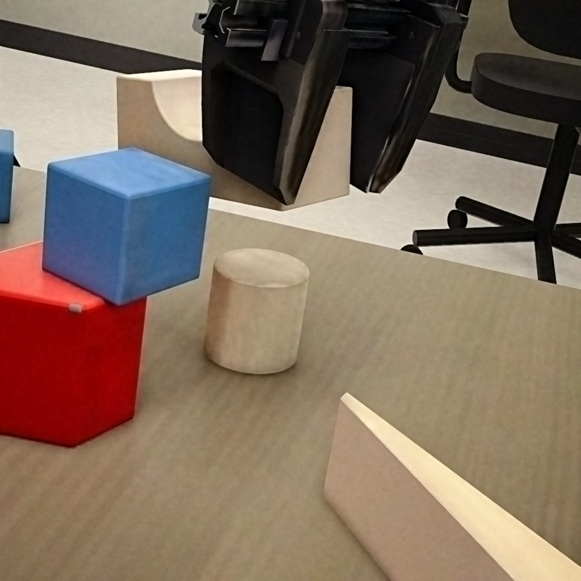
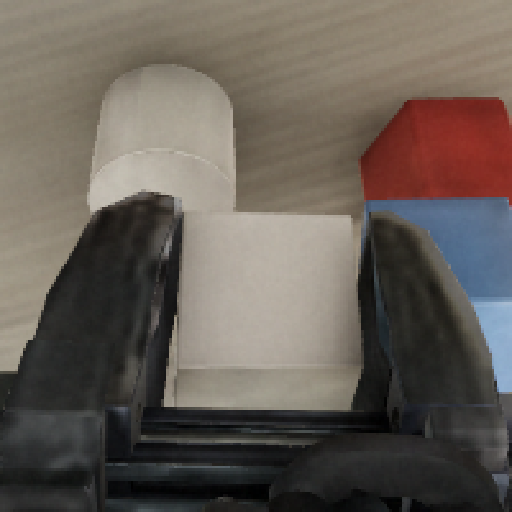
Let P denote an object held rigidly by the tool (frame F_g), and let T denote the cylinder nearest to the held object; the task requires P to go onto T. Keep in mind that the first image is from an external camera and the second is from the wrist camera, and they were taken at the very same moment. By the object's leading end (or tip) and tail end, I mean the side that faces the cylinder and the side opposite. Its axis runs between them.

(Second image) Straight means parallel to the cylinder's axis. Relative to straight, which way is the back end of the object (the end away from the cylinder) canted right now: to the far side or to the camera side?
Far side
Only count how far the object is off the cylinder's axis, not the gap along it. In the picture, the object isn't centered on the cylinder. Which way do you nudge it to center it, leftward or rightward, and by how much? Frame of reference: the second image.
Leftward, 19 mm
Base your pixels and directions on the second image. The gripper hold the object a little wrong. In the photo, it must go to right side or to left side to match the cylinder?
Left side
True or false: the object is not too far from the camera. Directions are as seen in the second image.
False
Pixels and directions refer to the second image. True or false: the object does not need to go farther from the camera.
True
